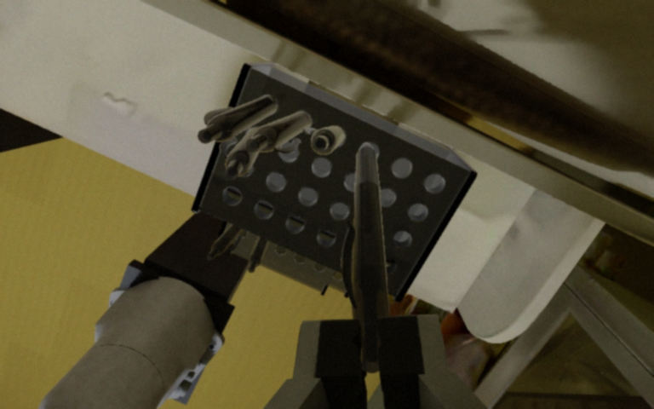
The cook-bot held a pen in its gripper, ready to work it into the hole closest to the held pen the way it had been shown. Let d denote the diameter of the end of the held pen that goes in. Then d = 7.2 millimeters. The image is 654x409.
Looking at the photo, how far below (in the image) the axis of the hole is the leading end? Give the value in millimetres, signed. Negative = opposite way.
-6
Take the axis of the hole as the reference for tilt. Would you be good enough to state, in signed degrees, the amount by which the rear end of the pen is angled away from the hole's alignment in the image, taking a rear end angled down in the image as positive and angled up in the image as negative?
+11°
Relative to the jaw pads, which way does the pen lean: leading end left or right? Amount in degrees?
left, 1 degree
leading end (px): x=366, y=145
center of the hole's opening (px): x=368, y=153
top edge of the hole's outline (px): x=369, y=143
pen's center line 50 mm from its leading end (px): x=367, y=187
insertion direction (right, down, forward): [0.07, -0.31, 0.95]
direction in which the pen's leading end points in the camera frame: [0.07, -0.49, 0.87]
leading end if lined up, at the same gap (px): x=369, y=156
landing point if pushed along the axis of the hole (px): x=365, y=142
